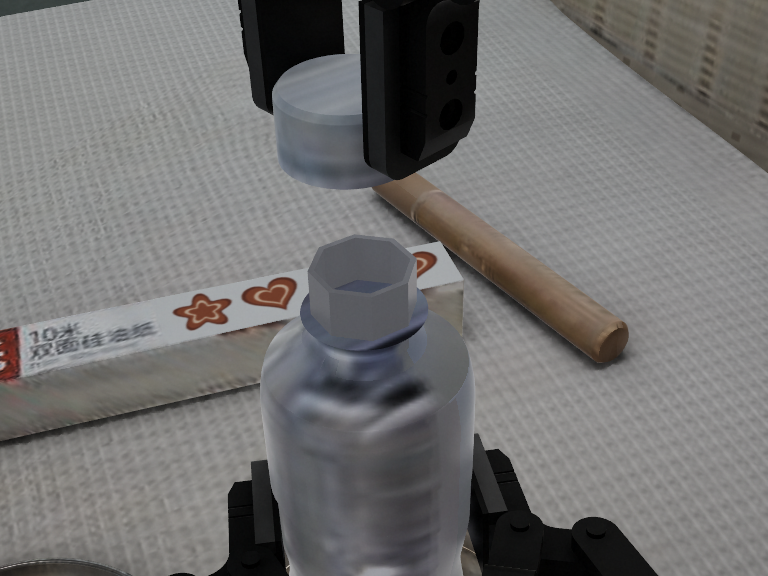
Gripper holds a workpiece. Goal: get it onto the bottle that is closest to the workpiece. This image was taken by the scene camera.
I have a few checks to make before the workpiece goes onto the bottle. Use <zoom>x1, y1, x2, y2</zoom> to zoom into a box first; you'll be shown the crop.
<zoom>170, 0, 520, 350</zoom>
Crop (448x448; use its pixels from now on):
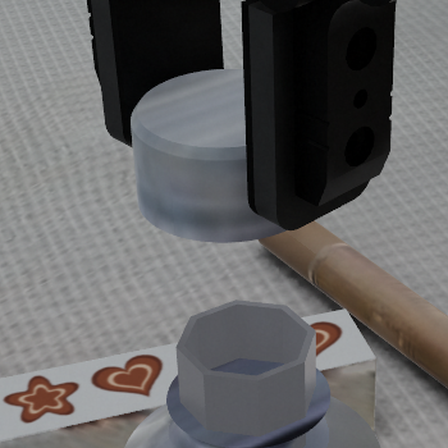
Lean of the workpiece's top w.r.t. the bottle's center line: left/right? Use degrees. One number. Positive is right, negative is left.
0
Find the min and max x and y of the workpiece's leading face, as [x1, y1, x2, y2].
[137, 152, 320, 242]
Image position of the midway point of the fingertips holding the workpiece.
(235, 131)
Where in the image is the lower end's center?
(229, 195)
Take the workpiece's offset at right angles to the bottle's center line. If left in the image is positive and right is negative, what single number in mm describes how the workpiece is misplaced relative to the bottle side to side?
+2.0 mm
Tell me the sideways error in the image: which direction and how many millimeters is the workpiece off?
Left, 2.0 mm
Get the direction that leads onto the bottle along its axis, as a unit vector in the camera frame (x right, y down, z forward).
[0.02, 0.80, 0.61]
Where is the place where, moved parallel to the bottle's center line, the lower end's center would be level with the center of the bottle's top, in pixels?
(235, 342)
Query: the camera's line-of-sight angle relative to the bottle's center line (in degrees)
54°
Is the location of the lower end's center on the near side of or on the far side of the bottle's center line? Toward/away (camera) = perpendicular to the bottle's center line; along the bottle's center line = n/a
Near side
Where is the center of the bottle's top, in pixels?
(246, 338)
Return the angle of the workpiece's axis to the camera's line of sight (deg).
61°
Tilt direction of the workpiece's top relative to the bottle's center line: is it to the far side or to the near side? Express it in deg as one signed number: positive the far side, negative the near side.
+1
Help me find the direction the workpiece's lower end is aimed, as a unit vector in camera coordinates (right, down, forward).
[0.02, 0.81, 0.59]
